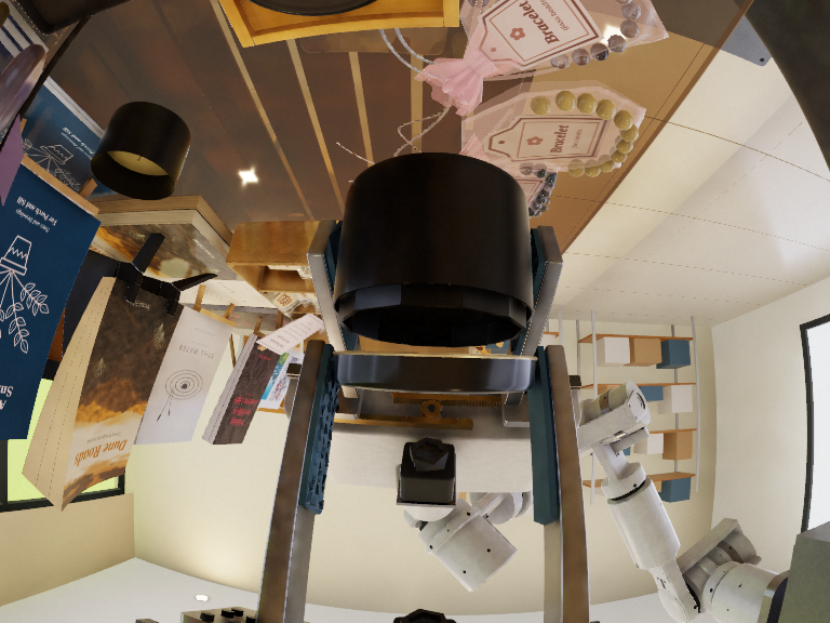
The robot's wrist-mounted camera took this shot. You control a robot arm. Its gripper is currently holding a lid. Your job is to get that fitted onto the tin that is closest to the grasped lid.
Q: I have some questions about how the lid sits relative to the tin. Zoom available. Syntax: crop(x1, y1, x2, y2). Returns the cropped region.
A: crop(290, 170, 610, 490)
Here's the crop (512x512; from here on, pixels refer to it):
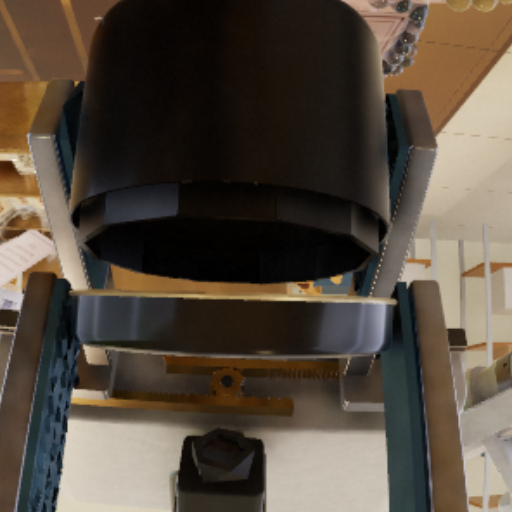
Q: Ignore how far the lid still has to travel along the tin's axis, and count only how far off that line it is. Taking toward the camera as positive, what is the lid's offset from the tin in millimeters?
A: -7 mm
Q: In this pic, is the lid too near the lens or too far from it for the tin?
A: Too far
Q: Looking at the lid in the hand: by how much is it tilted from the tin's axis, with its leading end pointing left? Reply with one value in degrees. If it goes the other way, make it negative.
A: 1
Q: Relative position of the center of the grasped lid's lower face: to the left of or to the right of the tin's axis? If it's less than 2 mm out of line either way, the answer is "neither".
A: neither
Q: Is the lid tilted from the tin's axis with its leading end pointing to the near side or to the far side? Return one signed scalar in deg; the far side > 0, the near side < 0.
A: -8
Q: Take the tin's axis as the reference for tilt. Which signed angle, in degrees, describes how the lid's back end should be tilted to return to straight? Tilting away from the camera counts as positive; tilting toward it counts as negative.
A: -8°
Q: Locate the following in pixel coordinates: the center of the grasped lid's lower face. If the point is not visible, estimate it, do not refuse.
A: (232, 297)
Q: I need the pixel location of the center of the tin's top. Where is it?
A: (227, 257)
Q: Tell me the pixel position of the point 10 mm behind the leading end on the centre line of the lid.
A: (231, 345)
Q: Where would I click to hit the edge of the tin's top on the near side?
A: (228, 215)
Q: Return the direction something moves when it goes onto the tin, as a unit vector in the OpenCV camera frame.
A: [0.05, -0.96, 0.26]
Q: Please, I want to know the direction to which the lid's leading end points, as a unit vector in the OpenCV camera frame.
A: [0.03, -0.99, 0.13]
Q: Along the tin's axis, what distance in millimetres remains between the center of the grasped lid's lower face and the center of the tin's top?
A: 7 mm
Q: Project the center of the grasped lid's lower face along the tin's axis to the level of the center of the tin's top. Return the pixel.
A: (234, 265)
